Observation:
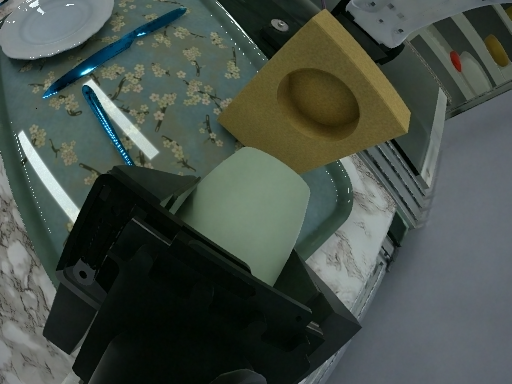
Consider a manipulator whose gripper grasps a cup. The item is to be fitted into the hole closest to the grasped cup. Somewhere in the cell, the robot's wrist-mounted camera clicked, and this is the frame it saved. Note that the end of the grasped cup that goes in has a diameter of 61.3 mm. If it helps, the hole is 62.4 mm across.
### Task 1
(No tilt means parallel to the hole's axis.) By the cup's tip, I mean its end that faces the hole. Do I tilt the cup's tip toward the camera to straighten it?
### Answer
No.

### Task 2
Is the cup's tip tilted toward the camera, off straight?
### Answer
Yes.

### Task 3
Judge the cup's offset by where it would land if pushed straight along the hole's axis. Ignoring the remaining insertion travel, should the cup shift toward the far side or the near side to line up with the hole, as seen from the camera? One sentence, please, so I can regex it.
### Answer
It should shift toward the near side.
